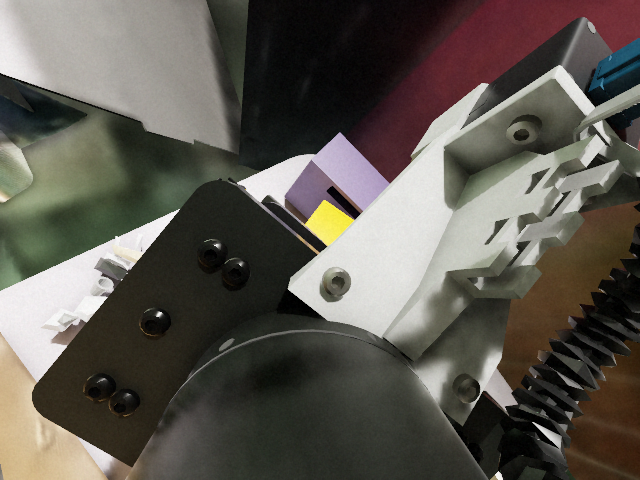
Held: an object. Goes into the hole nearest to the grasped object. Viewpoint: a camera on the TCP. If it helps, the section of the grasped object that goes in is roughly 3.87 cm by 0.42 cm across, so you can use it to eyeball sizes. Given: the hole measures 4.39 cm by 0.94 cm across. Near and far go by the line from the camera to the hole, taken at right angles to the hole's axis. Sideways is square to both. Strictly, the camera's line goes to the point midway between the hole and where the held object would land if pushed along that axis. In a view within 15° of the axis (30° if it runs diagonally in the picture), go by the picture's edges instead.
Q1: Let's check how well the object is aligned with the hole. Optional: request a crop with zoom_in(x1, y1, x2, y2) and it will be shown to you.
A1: zoom_in(300, 170, 400, 270)
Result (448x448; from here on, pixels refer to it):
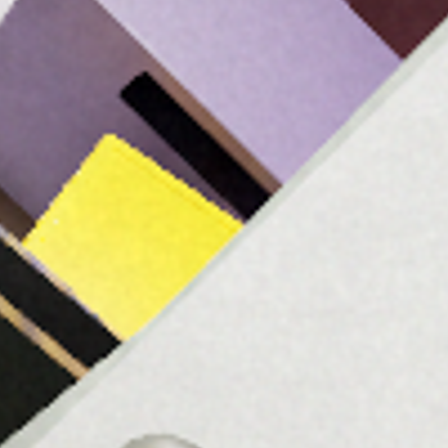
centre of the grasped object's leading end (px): (202, 202)
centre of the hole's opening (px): (224, 174)
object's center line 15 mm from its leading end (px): (159, 266)
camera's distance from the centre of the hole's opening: 19.8 cm
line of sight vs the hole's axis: 50.3°
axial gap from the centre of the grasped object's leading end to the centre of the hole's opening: 7.2 mm
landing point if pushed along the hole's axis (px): (223, 175)
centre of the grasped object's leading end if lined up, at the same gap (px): (203, 202)

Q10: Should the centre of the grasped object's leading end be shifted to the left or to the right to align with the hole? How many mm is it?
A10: 0.1 mm right

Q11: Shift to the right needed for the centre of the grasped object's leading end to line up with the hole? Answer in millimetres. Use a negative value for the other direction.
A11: 0.1

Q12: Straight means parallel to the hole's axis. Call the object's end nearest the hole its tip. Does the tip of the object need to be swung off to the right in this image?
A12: Yes.

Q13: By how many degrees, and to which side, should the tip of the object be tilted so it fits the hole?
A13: 2.8° to the right

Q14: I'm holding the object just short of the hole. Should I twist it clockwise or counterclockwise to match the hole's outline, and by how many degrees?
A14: Clockwise, 12.4 degrees.

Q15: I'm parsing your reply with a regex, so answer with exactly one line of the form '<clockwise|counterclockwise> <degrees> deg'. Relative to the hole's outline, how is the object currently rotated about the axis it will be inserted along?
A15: counterclockwise 12.4 deg
